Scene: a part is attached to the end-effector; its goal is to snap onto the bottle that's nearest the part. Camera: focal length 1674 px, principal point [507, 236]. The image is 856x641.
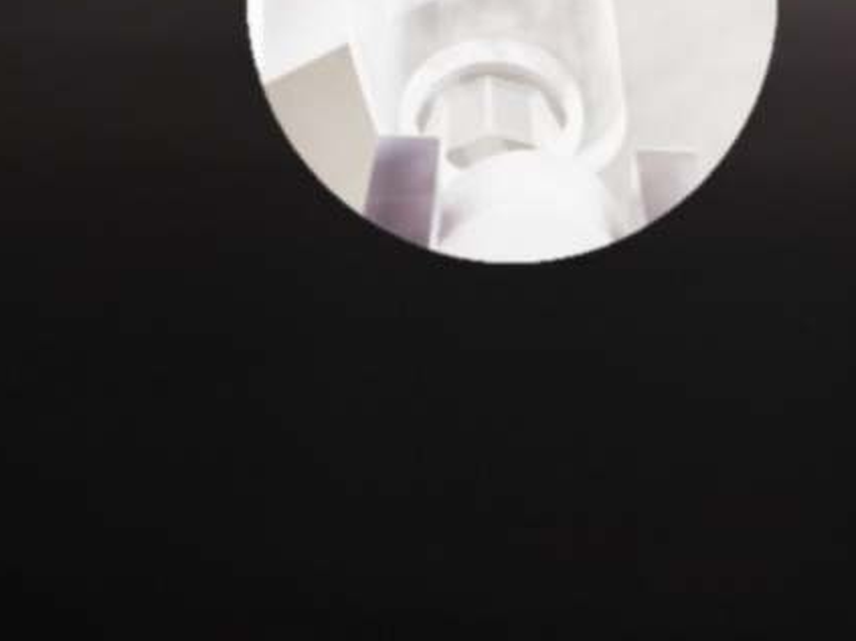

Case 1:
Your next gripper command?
Swing the part's rear end 19° away from the camera, pivoting on its leading end. Move the part 3.7 mm left and 6.0 mm away from the camera. Then slide it straight on.
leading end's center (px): [526, 245]
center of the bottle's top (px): [493, 182]
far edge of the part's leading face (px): [529, 337]
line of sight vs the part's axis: 21°
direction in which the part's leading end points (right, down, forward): [0.00, -0.35, 0.94]
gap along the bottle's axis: 19.8 mm
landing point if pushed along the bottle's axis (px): [521, 143]
